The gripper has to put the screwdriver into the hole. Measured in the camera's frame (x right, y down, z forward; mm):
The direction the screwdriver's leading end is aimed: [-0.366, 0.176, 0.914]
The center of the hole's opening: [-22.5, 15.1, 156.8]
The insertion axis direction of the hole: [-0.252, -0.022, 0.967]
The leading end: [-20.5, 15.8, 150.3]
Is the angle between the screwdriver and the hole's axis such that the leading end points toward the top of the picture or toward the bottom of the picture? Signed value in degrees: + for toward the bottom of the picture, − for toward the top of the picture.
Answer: 11
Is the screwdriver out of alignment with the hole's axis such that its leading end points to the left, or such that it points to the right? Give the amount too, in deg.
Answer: Left, 7°
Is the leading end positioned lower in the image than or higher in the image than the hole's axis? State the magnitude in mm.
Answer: Lower, 1 mm
